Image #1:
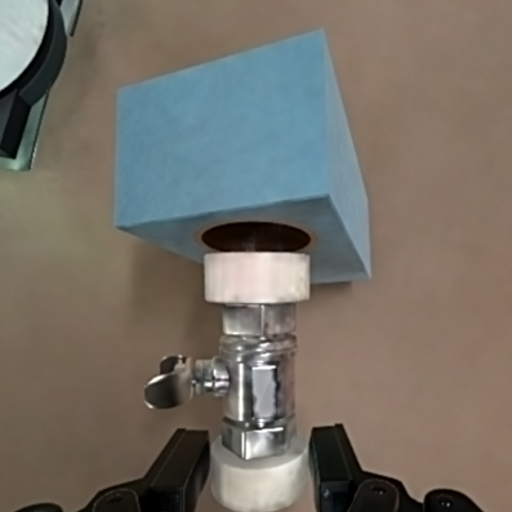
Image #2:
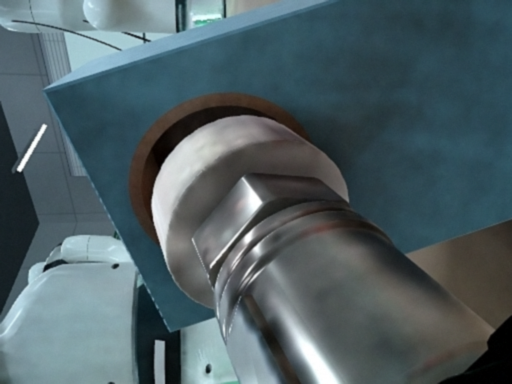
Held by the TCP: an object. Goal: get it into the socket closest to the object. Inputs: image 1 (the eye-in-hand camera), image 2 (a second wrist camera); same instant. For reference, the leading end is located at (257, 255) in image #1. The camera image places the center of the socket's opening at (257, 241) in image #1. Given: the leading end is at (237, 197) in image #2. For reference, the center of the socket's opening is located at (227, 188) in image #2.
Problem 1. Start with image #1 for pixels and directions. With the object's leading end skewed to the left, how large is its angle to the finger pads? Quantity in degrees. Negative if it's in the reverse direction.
-1
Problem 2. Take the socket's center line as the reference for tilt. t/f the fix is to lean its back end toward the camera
true
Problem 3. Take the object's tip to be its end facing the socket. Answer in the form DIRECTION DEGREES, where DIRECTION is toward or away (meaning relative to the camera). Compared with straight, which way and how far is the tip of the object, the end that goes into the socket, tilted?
toward 12
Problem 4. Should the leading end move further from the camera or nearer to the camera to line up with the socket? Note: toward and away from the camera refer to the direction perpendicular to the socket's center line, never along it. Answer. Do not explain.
nearer
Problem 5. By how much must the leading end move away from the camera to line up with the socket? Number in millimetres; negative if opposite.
-2.0
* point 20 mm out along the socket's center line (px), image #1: (257, 288)
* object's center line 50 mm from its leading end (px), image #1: (259, 371)
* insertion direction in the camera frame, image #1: [-0.02, -1.00, 0.09]
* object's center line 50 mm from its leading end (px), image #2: (344, 341)
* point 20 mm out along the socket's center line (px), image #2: (236, 225)
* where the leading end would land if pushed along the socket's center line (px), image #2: (235, 188)
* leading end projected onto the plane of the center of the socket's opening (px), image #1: (257, 242)
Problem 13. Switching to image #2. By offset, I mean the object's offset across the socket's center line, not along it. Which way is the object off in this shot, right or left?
It's off to the right.
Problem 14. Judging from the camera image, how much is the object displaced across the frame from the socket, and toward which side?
1.9 mm toward the right
